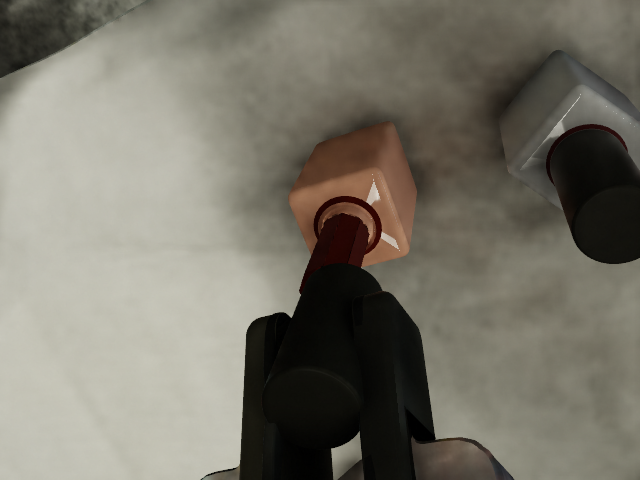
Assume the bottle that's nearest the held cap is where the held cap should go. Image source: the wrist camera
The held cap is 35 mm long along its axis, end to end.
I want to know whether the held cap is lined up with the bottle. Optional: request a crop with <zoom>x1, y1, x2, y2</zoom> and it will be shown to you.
<zoom>220, 190, 510, 480</zoom>
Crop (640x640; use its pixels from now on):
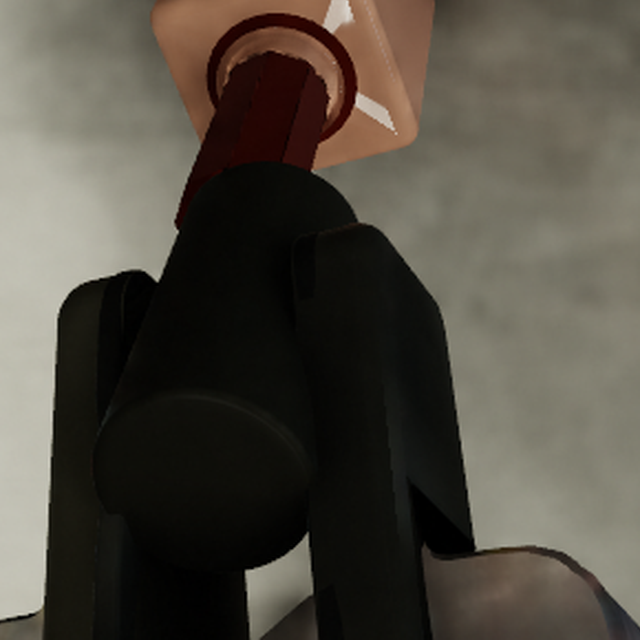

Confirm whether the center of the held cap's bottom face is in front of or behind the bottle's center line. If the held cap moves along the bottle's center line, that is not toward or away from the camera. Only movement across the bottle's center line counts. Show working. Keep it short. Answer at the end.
Leading end at [272, 240], bottle at [235, 222]
Gap along the axis ≈ 10.5 mm
Pushed straight on, it lands at [288, 184]
Its miss has a component of 51.5 px toward the viewer
Scale that way ≈ 8.5 px/mm
Offset = 51.5 / 8.5 = 6.1 mm
So: In front

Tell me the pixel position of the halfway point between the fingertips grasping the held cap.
[255, 302]

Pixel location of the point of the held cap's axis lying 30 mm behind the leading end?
[214, 446]

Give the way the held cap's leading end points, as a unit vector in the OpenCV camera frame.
[0.18, -0.44, 0.88]

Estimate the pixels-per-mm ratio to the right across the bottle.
9.9
